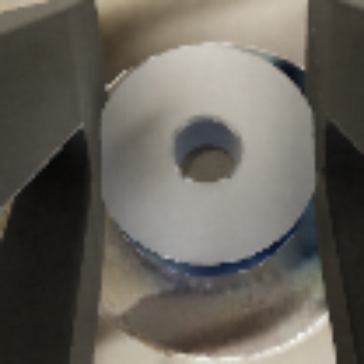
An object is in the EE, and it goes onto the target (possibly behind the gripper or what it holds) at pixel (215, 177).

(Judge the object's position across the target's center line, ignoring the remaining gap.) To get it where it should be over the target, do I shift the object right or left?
right
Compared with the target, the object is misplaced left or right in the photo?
Left
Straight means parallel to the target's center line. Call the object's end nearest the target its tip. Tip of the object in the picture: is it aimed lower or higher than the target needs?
lower
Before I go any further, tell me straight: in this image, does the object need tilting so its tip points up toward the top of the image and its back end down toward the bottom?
Yes
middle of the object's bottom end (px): (208, 173)
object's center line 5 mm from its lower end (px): (207, 160)
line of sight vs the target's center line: 10.2 degrees
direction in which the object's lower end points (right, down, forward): [0.04, 0.30, 0.95]
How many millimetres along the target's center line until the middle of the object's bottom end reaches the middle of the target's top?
Can't tell exactly when looking along the axis: about 0 to 4 mm. A look from the side would help.
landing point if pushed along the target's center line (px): (208, 175)
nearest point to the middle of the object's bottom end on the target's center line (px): (214, 175)
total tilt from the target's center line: 3.9 degrees
